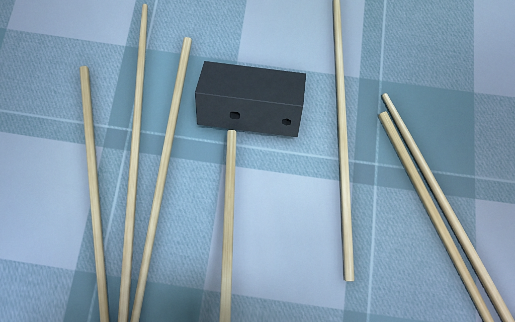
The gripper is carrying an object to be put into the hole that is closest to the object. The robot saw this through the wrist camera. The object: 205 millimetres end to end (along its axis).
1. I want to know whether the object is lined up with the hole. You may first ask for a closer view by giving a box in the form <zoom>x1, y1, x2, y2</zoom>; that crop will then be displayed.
<zoom>180, 80, 280, 180</zoom>
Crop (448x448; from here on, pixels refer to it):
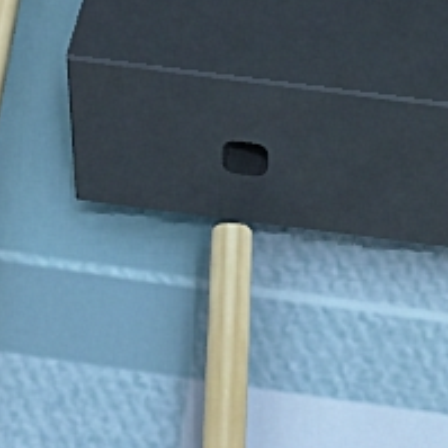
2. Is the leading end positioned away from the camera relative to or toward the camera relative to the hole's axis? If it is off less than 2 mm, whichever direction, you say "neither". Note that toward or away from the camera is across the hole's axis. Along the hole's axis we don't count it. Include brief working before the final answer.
Leading end at (232, 235), hole at (245, 158)
Gap along the axis ≈ 7.6 mm
Pushed straight in, it lands at (241, 192)
Its miss has a component of 33.8 px away from the camera
Scale that way ≈ 5.34 px/mm
Offset = 33.8 / 5.34 = 6.3 mm
Final answer: Away
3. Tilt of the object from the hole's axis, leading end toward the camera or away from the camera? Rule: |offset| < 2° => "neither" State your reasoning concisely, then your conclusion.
If it were straight, the object would be seen about 48° from end-on
It's seen about 47° from end-on
Its tail end leans 48 - 47 = 1° toward the camera, so its leading end points away from the camera
Final answer: neither
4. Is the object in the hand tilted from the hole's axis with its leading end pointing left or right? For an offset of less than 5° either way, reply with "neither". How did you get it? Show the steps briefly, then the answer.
Leading end at (232, 235)
20 mm back along its center line: (227, 355)
If it were straight, that would be at (206, 355)
The difference has a component of 20.9 px right
At about 8.22 px/mm, that's 20.9 / 8.22 = 2.5 mm
Its tail end leans asin(2.5 / 20) = 7° that way, so its leading end points left
Final answer: Left
